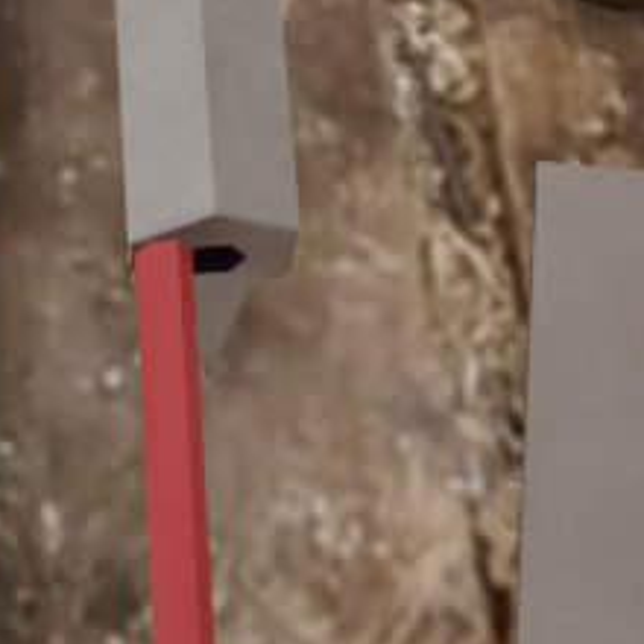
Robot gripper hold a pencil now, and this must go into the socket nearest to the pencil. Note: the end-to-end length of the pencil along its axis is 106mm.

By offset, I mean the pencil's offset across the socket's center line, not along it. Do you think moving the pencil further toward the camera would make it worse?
Yes
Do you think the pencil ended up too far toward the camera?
Yes
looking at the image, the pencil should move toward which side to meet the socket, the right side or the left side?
the right side
